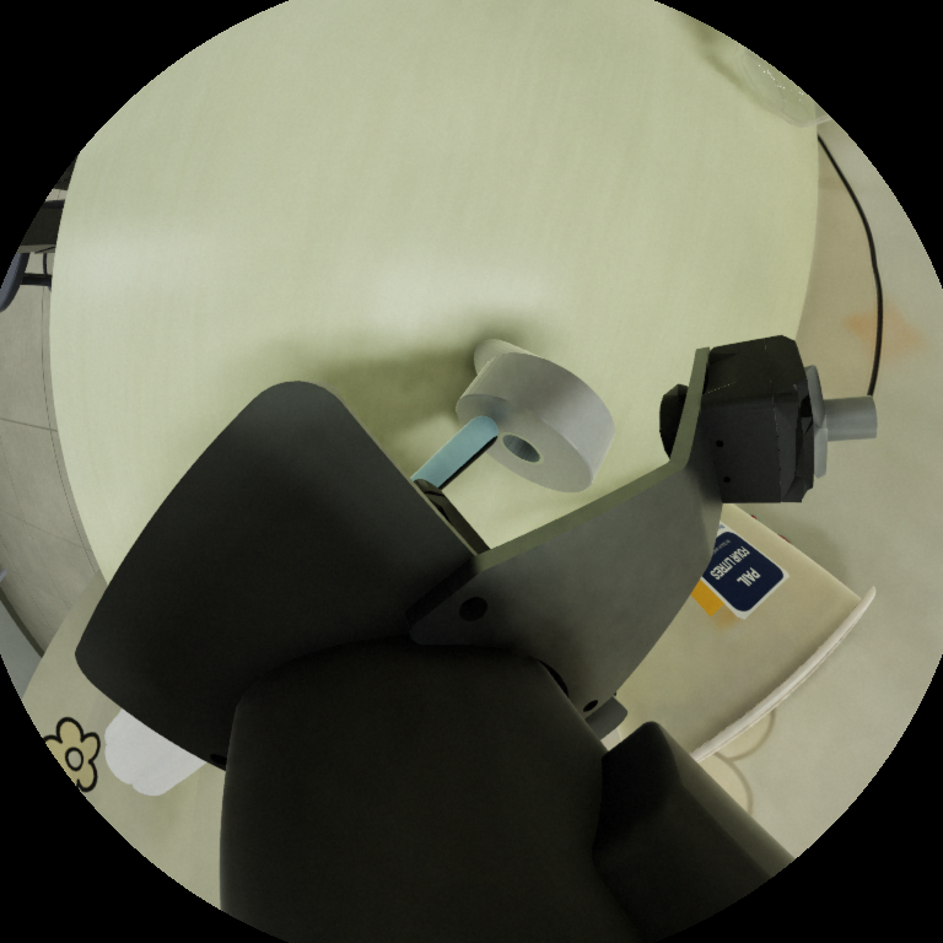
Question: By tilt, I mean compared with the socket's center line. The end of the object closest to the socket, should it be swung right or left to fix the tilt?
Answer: It should be swung left.
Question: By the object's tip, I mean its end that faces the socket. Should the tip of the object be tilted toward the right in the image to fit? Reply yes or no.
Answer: no
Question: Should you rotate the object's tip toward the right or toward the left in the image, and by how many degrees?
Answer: Toward the left, 13°
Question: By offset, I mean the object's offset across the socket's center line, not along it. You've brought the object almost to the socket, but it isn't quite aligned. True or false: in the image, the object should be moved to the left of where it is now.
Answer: False
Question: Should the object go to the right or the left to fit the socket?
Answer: It should go to the right.
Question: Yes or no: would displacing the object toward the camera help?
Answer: No
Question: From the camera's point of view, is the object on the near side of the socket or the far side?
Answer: The near side.
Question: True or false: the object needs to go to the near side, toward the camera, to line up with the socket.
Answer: False
